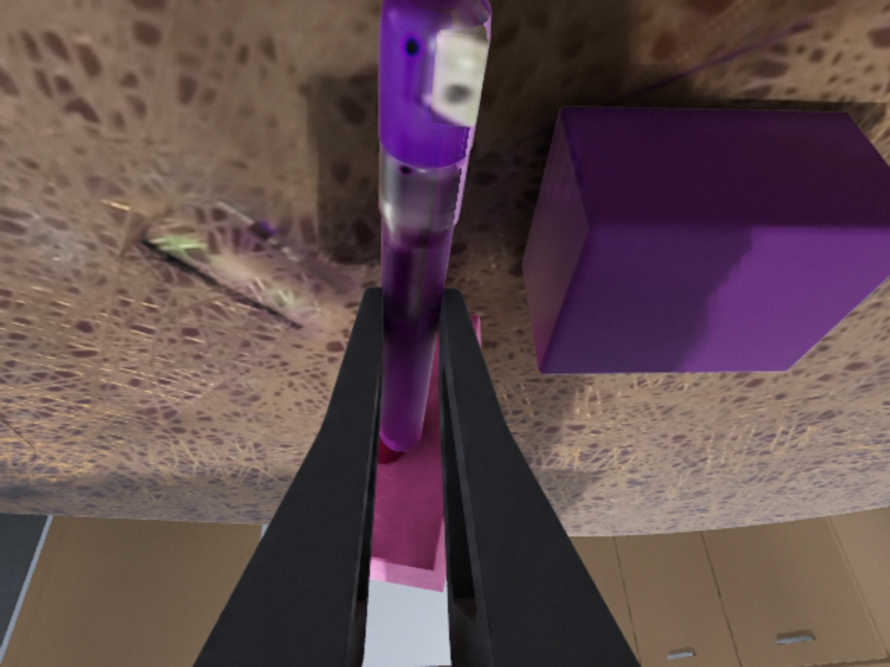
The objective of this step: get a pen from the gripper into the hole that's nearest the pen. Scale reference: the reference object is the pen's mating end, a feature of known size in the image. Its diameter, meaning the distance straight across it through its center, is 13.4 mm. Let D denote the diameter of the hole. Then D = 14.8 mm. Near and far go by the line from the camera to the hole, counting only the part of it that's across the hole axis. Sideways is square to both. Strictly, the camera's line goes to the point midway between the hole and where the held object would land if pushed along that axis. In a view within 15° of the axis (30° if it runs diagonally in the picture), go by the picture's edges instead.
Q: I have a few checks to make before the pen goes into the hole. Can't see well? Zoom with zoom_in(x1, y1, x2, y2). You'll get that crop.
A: zoom_in(310, 340, 450, 480)
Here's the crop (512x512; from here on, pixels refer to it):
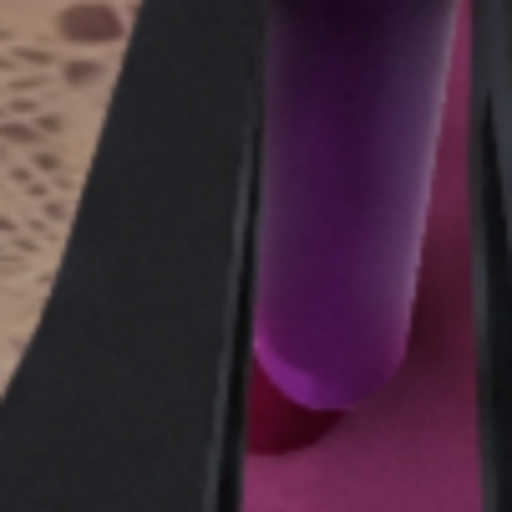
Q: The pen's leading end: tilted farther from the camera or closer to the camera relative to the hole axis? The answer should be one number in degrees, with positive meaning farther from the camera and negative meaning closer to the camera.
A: 4
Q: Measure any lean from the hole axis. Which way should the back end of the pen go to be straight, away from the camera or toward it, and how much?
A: Away from the camera, 4 degrees.
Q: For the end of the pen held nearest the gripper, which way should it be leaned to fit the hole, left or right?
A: left
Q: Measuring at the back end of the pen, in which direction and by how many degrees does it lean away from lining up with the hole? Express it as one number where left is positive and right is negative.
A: -9°
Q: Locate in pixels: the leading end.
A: (328, 350)
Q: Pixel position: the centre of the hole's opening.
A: (276, 375)
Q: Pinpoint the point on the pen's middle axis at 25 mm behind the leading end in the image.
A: (339, 219)
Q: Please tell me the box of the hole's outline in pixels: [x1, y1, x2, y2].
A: [195, 298, 357, 456]
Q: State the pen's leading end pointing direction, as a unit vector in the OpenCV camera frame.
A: [-0.10, 0.56, 0.82]
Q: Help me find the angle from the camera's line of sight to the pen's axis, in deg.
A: 24
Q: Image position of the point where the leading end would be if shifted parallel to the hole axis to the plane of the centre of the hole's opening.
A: (332, 360)
